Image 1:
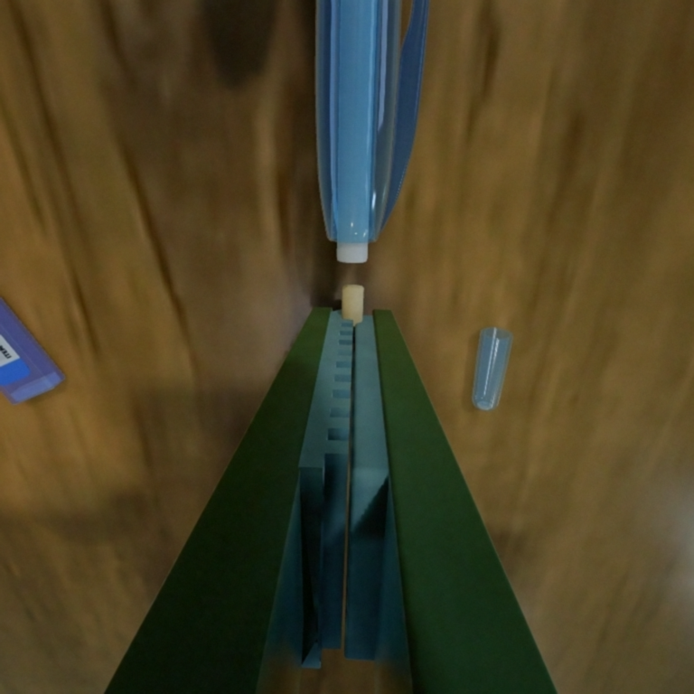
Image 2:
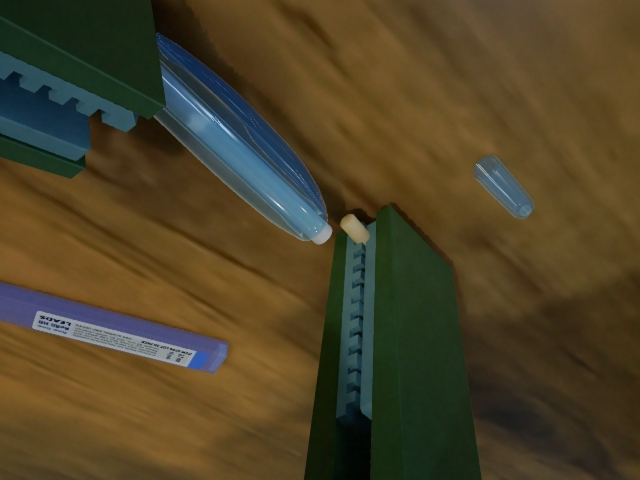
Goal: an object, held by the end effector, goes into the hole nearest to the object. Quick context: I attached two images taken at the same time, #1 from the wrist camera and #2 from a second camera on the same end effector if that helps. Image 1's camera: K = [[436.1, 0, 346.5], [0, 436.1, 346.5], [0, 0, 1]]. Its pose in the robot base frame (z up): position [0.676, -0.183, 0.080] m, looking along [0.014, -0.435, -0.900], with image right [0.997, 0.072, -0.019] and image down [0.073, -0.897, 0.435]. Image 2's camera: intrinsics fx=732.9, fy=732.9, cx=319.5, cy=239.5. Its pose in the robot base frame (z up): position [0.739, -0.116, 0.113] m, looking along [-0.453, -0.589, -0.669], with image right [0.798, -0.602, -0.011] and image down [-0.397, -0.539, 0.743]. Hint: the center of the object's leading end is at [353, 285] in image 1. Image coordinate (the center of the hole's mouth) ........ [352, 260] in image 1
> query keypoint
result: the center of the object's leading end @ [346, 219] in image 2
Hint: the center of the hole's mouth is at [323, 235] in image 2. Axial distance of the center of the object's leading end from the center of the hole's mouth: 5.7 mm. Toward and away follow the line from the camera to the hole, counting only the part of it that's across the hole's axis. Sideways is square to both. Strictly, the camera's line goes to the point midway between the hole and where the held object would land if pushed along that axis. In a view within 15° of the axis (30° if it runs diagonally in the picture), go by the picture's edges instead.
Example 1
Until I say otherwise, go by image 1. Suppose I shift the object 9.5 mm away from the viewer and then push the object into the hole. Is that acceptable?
No. That move goes the wrong way. Swing the object's back end 5 degrees away from the viewer, pivoting on its leading end. Move the object 9.5 mm toward the viewer. Then guide it straight in.
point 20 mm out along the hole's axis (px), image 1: [349, 388]
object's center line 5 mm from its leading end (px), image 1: [352, 315]
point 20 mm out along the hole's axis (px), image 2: [386, 293]
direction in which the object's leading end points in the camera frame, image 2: [-0.62, -0.65, -0.43]
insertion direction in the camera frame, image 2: [-0.64, -0.58, -0.50]
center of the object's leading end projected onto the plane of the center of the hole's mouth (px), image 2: [328, 202]
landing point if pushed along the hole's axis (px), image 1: [353, 250]
